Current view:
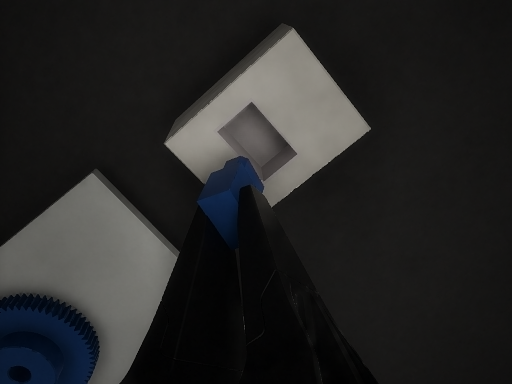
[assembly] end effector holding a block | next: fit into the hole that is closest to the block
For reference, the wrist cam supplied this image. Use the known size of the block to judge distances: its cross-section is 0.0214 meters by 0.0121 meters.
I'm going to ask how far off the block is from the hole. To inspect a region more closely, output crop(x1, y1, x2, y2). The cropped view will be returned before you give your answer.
crop(110, 60, 340, 290)
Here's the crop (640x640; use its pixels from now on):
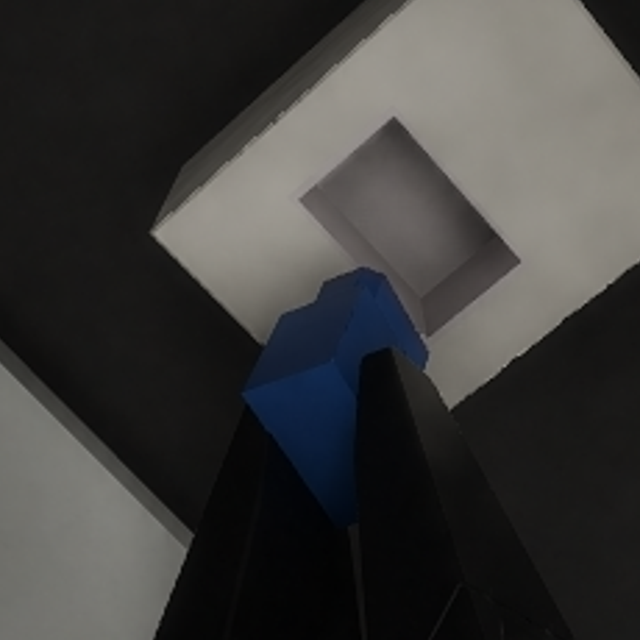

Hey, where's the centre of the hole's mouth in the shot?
(411, 231)

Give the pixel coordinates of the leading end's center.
(381, 323)

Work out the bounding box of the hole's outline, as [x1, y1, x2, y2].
[297, 115, 522, 339]

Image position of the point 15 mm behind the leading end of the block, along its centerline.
(356, 390)

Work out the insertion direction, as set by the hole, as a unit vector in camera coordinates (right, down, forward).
[-0.04, -0.40, 0.92]

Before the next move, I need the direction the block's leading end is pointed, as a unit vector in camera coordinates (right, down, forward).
[0.18, -0.56, 0.81]

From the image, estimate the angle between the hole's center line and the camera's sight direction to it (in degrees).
17

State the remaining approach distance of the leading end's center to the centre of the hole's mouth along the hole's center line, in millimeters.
4 mm

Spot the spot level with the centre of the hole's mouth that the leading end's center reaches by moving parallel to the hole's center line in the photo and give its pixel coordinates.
(380, 312)

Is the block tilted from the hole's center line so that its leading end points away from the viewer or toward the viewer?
Toward

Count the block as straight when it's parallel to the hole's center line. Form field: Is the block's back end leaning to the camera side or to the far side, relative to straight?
The back end leans 10° to the far side.

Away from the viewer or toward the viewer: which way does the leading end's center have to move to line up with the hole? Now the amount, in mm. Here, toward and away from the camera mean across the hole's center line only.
11 mm toward

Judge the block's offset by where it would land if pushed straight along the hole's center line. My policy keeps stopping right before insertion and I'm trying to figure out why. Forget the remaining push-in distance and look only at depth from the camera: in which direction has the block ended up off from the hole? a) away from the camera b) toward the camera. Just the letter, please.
a

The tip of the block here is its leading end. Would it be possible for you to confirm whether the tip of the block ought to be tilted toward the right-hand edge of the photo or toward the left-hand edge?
It ought to be tilted toward the left-hand edge.

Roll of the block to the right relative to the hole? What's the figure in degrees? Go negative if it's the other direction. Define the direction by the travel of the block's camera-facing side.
14

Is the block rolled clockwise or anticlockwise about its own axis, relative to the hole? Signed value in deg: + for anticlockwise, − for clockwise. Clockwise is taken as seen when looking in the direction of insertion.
-14
